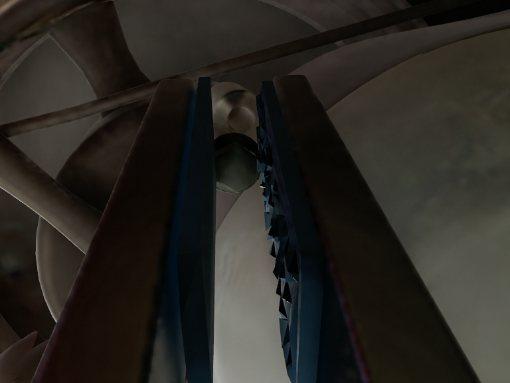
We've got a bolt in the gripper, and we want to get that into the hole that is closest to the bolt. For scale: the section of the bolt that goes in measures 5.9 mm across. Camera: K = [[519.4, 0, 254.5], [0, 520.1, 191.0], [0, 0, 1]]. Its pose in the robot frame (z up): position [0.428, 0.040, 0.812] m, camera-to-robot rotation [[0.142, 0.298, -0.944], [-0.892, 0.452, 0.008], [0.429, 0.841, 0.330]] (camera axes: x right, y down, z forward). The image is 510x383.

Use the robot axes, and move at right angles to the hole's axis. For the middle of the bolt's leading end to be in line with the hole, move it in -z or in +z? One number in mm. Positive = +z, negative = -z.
-0.2

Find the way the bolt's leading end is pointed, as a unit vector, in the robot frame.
[-1.00, 0.04, 0.01]

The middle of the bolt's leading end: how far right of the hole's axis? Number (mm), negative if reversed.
-6.7

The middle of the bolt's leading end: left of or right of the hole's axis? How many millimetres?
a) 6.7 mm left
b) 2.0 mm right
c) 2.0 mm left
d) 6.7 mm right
a

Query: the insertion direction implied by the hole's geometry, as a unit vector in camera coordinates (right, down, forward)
[-0.18, -0.28, 0.94]

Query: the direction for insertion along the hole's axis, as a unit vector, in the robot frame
[-1.00, 0.04, 0.00]

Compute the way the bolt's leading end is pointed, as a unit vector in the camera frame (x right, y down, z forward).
[-0.17, -0.28, 0.95]

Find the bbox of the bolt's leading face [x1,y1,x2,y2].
[204, 122, 226, 144]

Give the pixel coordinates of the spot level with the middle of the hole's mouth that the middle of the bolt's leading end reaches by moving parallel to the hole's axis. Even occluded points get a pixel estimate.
(215, 133)

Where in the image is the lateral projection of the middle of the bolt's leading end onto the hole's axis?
(240, 119)

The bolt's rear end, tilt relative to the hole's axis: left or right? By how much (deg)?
0 degrees

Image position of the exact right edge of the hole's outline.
(253, 118)

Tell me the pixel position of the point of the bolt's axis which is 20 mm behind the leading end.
(224, 148)

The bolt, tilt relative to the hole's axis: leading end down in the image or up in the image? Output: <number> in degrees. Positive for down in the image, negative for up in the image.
0

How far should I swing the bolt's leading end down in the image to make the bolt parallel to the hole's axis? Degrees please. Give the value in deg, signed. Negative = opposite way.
0

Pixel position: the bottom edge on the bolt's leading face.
(215, 144)

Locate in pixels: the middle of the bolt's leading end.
(215, 133)

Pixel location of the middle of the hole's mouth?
(240, 119)

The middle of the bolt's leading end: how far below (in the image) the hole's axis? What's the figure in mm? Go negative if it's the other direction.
3.5

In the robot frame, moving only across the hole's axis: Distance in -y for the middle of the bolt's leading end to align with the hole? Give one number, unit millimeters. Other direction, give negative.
7.6

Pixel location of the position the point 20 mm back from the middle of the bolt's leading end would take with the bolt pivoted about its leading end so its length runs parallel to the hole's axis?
(224, 149)

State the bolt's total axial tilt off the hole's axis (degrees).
0
